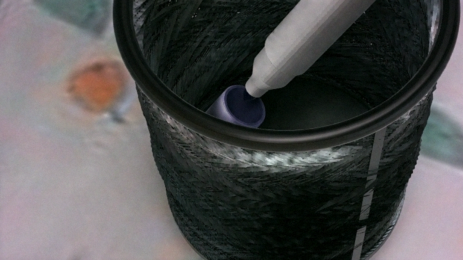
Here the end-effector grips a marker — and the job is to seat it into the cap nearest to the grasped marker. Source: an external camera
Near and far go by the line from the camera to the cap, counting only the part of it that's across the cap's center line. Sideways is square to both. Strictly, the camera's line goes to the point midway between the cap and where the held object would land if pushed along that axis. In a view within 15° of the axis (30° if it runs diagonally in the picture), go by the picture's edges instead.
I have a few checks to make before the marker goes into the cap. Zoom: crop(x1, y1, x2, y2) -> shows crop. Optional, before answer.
crop(190, 40, 290, 140)
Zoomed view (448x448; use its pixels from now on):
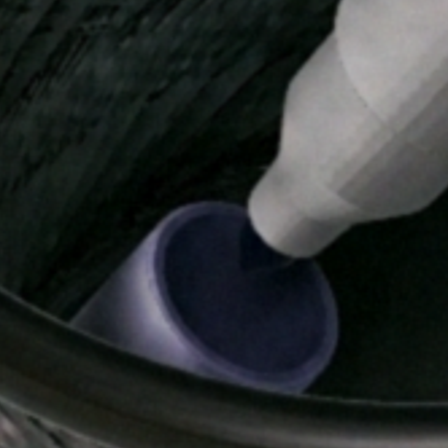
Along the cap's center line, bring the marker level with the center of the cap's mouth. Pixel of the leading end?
(223, 287)
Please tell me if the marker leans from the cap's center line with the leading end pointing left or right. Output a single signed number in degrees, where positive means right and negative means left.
0
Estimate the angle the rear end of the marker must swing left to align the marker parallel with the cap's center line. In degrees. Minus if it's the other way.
0
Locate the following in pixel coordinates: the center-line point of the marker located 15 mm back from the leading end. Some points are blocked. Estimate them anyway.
(351, 151)
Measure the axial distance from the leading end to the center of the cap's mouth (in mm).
3.5
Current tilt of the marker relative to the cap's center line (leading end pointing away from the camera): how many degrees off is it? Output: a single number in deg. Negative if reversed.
1
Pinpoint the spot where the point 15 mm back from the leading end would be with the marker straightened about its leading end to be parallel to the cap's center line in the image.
(355, 149)
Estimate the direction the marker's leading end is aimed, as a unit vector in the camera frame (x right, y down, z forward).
[-0.47, 0.49, 0.74]
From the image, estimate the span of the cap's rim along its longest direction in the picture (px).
189
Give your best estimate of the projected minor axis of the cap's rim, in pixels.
131
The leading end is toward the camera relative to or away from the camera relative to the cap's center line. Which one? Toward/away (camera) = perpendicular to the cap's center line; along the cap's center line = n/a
Toward
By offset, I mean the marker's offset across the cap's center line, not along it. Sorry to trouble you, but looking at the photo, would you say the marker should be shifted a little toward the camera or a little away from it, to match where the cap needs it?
away
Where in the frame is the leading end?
(247, 262)
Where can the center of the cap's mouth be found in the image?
(245, 292)
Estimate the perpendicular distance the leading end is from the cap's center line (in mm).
1.8
